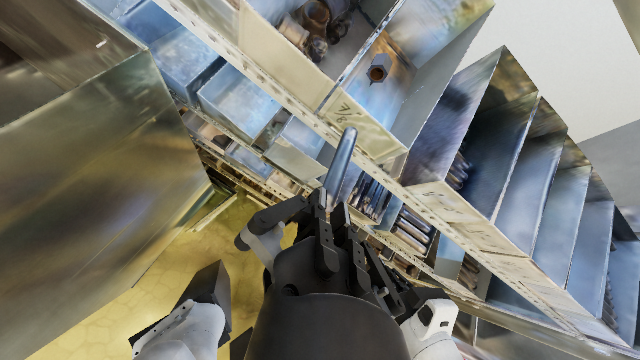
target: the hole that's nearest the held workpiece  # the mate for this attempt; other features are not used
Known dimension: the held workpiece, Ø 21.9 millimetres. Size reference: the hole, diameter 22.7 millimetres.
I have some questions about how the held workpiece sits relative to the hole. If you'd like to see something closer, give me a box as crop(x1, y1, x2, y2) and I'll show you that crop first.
crop(250, 10, 440, 200)
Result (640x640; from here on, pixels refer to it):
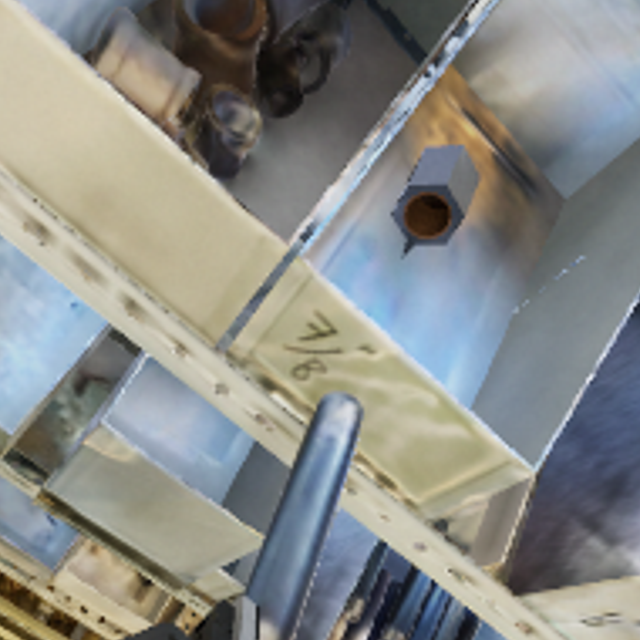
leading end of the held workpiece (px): (340, 409)
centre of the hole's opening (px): (427, 216)
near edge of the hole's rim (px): (436, 196)
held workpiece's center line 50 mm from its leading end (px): (310, 496)
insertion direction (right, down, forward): [0.39, -0.84, 0.38]
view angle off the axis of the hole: 36°
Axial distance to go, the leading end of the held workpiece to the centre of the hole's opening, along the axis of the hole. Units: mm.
Can't tell exactly at this size: roughly 133 to 174 mm. A closer look would help.
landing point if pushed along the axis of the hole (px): (430, 206)
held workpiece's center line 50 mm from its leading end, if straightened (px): (299, 503)
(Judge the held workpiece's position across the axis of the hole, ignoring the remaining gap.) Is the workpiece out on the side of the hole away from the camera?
No
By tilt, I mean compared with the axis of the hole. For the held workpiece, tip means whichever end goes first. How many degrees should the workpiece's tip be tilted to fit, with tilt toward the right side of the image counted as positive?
3°
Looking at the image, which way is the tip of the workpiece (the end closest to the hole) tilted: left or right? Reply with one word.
left
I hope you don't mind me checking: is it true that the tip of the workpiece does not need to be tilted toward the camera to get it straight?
No
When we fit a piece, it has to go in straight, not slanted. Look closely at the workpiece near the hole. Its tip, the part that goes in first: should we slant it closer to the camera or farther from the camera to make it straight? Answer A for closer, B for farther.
A
